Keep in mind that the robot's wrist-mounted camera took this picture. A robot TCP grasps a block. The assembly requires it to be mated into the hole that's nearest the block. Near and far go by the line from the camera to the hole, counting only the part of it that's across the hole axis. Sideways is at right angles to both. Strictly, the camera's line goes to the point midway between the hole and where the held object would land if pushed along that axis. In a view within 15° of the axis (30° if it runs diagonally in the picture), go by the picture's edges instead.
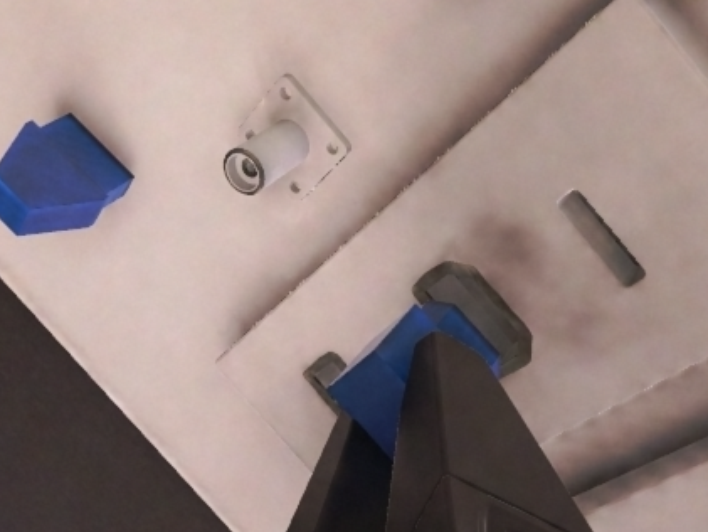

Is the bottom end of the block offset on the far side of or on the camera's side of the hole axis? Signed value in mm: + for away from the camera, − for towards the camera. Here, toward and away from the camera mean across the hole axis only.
-0.6
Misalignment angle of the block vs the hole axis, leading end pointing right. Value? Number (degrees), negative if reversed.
-1.4
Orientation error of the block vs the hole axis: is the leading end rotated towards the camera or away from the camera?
Away
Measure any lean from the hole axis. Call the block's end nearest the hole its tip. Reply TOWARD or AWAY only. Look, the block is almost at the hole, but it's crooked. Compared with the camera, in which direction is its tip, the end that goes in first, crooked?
AWAY
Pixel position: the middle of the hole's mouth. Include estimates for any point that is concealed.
(476, 319)
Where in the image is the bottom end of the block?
(459, 342)
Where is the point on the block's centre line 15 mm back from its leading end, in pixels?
(425, 387)
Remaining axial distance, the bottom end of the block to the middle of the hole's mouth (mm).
8.3 mm
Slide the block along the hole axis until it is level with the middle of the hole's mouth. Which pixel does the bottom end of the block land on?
(480, 318)
